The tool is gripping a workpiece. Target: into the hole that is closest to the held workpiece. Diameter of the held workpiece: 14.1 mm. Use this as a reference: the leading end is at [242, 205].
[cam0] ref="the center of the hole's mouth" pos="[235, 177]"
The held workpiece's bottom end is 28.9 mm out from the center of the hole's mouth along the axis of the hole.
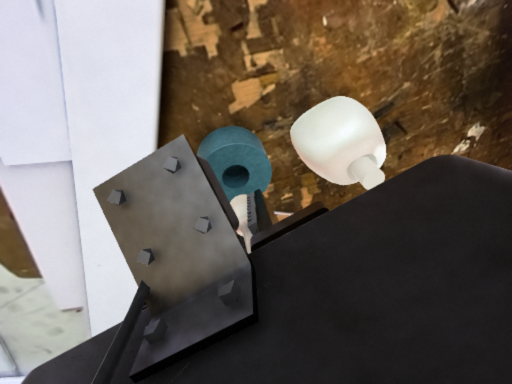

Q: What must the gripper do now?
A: It's lined up and straight, so slide it straight in.
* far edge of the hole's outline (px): [238, 188]
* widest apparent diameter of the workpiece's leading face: 28 px
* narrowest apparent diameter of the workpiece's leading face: 22 px
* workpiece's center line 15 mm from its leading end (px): [246, 223]
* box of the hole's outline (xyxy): [222, 165, 249, 188]
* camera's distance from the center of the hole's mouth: 19.7 cm
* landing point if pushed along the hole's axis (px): [235, 176]
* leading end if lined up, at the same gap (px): [243, 206]
